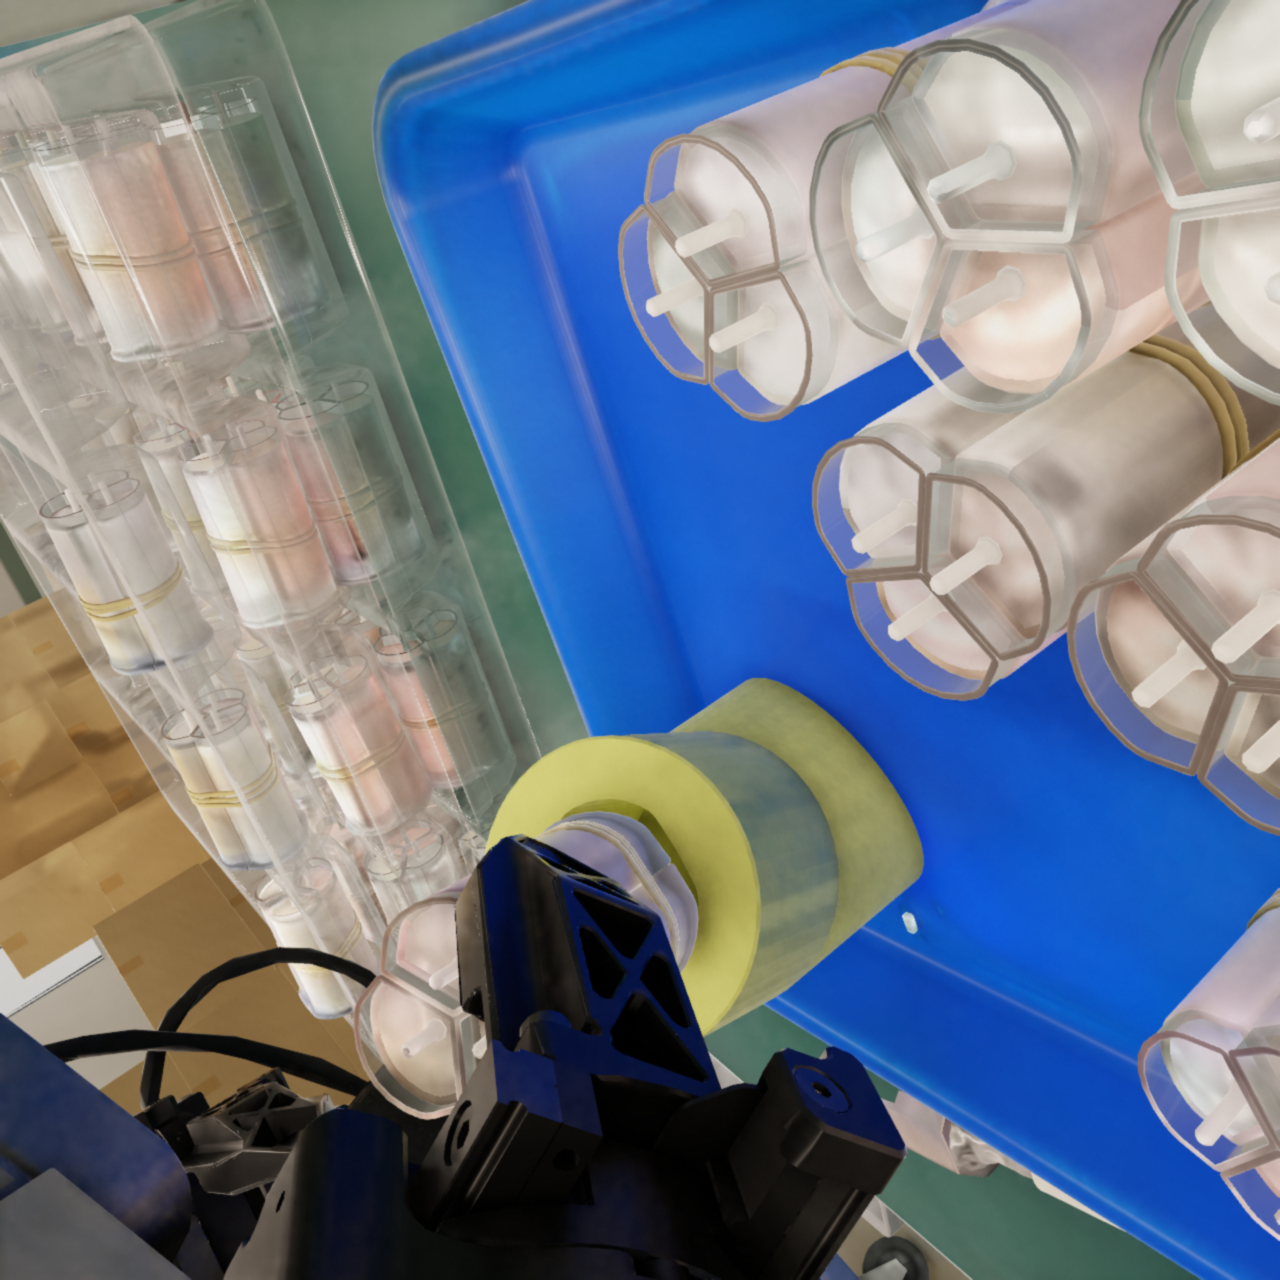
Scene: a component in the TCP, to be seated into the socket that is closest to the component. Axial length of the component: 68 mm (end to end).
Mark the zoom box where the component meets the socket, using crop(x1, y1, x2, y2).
crop(180, 540, 800, 1160)
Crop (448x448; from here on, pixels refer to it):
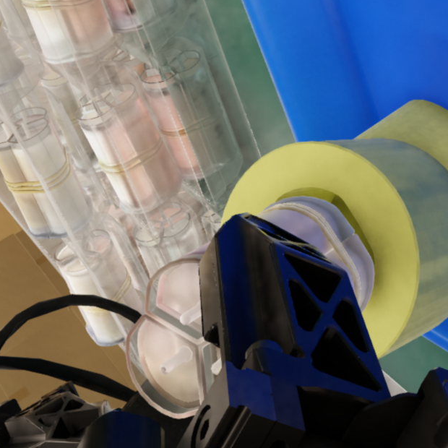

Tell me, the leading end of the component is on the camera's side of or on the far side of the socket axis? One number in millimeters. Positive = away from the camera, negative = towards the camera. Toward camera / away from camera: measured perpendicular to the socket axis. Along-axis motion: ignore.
-3.5

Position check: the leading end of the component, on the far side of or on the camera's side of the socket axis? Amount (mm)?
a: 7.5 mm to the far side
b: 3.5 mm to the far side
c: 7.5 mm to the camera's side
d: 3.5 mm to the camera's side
d

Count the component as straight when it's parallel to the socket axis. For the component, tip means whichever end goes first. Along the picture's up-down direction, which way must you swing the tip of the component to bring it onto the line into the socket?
Downward

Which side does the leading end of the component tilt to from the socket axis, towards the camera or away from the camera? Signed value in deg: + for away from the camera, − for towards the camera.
8

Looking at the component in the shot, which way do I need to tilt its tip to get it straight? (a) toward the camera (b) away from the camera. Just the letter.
a
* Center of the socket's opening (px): x=311, y=257
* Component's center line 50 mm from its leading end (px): x=227, y=324
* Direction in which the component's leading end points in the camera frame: [0.31, -0.04, 0.95]
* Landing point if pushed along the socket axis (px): x=323, y=261
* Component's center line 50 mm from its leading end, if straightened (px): x=192, y=300
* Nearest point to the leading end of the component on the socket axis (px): x=293, y=262
